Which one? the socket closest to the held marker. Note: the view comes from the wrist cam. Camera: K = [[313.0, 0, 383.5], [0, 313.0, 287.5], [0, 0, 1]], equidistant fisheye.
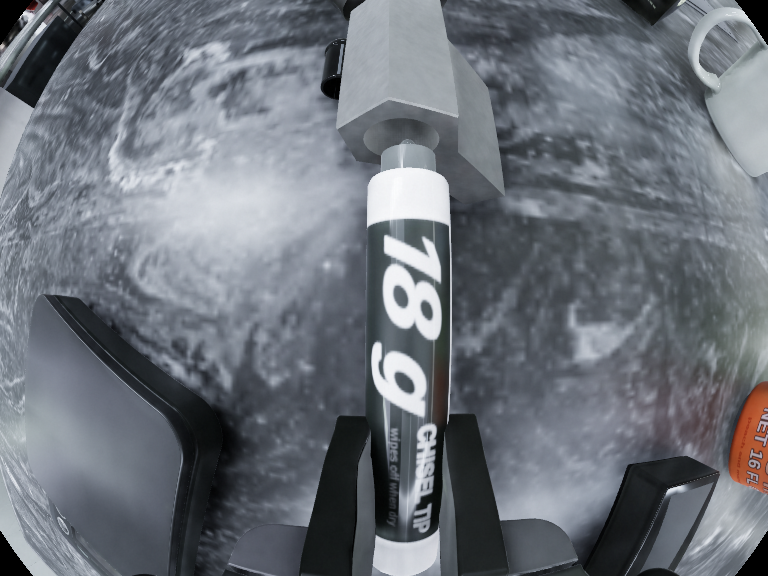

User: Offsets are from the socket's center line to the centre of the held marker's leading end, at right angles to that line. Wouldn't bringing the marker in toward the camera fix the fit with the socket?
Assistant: No
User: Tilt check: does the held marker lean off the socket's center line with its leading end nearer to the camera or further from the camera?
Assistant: nearer
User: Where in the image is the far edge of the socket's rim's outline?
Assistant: (401, 158)
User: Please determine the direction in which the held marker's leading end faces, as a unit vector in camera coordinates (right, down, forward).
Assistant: [0.01, -1.00, 0.06]
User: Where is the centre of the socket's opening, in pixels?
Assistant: (401, 140)
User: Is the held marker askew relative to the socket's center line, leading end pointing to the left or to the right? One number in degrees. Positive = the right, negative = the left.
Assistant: 0
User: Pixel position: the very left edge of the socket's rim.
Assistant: (363, 141)
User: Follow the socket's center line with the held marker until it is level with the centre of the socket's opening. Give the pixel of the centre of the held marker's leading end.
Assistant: (407, 131)
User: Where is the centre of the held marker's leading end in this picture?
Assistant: (407, 140)
